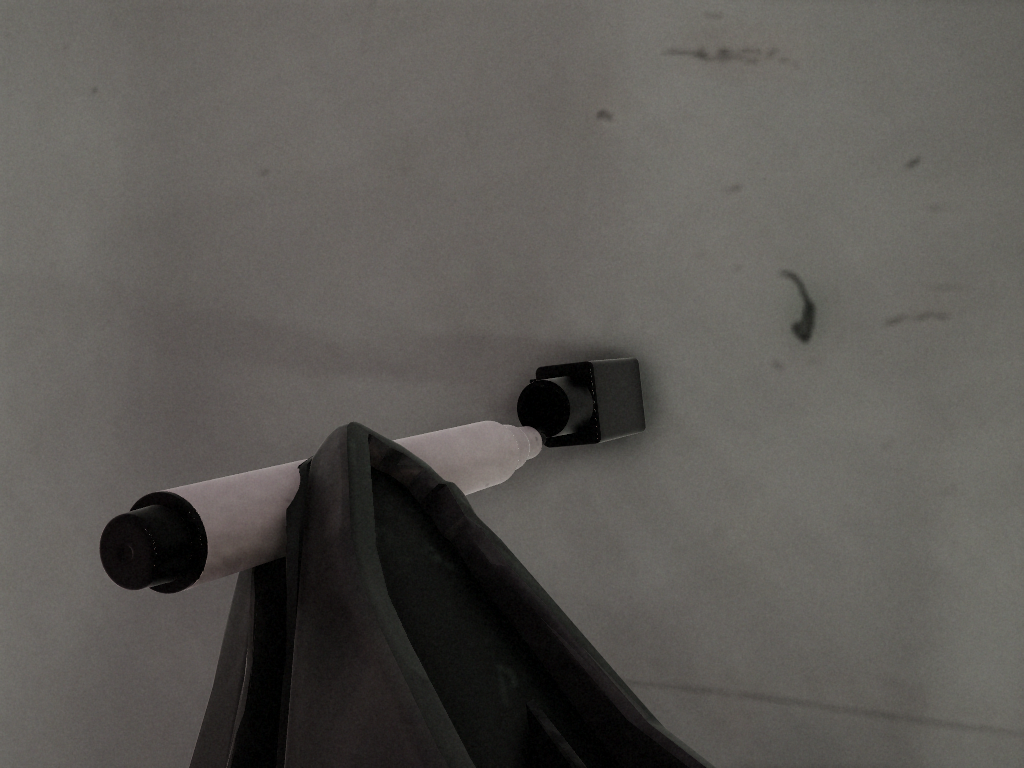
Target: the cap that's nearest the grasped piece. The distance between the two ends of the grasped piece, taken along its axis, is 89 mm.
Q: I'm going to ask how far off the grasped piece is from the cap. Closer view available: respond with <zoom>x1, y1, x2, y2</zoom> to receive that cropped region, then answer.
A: <zoom>470, 350, 630, 510</zoom>
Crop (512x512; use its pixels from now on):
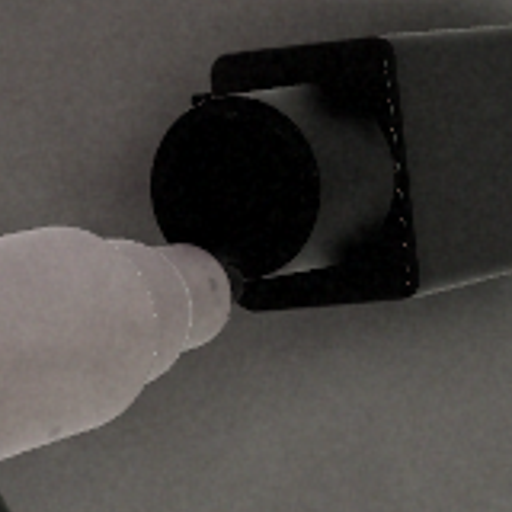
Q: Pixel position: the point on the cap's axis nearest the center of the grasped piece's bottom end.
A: (207, 193)
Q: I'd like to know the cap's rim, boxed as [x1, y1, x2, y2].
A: [164, 114, 302, 263]
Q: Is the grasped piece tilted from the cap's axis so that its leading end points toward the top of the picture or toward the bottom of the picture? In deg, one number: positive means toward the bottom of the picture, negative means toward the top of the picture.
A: -1.2
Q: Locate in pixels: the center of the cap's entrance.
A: (232, 188)
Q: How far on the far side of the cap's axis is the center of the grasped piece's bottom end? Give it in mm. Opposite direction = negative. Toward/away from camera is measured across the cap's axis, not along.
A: -0.2
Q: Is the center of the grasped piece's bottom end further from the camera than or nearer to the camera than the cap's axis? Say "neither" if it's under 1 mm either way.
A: neither
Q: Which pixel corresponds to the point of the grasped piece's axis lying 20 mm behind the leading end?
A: (46, 333)
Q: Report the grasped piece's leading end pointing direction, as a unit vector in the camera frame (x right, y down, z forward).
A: [0.42, -0.07, 0.90]
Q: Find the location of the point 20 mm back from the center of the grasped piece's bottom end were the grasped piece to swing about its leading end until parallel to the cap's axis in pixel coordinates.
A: (44, 323)
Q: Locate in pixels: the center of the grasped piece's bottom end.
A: (229, 282)
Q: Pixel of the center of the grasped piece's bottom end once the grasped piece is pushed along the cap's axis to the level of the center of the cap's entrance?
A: (253, 277)
